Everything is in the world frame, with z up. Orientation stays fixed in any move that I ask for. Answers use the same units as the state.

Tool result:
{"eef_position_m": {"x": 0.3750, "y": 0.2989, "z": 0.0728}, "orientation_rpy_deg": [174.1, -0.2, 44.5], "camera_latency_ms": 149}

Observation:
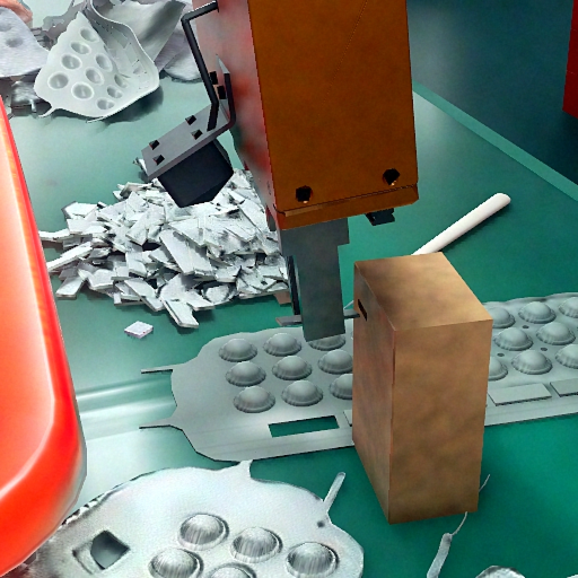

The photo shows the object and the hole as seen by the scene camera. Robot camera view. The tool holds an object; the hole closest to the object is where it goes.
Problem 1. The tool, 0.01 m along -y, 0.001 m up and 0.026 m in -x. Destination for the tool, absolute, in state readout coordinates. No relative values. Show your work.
Now at {"x": 0.3750, "y": 0.2989, "z": 0.0728}
Move by {"x": -0.0260, "y": -0.0100, "z": 0.0010}
x: 0.3750 - 0.0260 = 0.3490
y: 0.2989 - 0.0100 = 0.2889
z: 0.0728 + 0.0010 = 0.0738
So: {"x": 0.3490, "y": 0.2889, "z": 0.0738}
